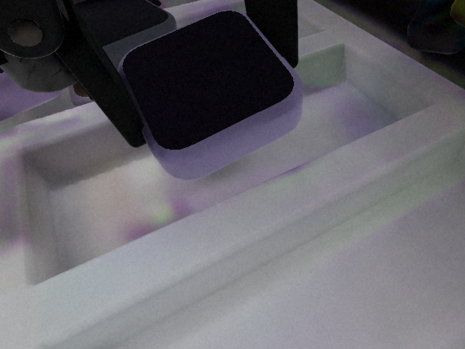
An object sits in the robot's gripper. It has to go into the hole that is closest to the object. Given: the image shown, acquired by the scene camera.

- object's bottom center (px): [215, 104]
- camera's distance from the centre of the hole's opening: 11.6 cm
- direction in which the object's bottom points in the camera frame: [0.09, 0.46, 0.88]
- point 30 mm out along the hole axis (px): [230, 45]
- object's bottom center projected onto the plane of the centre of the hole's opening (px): [218, 121]
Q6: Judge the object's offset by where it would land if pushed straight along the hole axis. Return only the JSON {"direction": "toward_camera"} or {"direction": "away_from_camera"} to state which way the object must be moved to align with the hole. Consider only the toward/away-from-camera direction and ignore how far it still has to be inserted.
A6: {"direction": "toward_camera"}
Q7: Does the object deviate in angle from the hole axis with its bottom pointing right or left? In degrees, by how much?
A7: right, 5.8°
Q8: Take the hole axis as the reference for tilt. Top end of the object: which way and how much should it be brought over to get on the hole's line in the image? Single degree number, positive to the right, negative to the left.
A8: 5.8°
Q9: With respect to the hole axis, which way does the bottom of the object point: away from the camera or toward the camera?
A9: away
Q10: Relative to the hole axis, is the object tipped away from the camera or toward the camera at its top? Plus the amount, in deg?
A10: toward, 14.6°
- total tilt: 15.7°
